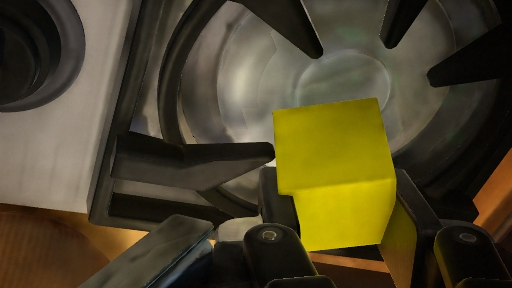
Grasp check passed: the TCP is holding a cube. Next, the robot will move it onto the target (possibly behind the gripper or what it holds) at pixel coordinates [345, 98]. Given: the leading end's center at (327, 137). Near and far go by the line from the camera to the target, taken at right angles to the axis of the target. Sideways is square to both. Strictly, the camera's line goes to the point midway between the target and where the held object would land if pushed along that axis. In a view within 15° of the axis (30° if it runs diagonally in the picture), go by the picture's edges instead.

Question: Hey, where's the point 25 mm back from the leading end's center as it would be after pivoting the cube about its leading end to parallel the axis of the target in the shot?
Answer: (350, 195)
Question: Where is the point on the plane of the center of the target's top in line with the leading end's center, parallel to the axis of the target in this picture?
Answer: (315, 106)
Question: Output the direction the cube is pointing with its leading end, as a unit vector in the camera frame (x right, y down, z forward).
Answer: [-0.03, -0.75, 0.66]
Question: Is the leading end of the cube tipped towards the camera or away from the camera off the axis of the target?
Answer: Towards
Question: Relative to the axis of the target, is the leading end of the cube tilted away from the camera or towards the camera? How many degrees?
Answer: Towards, 6 deg
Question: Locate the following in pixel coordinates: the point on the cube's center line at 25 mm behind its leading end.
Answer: (337, 206)
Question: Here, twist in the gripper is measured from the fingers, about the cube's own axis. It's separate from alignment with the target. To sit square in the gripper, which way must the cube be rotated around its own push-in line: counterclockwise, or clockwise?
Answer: It must be rotated clockwise, by 12 degrees.
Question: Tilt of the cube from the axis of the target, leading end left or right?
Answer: Right
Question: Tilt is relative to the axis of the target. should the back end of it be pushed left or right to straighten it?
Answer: right
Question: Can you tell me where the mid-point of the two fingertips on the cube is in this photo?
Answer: (330, 193)
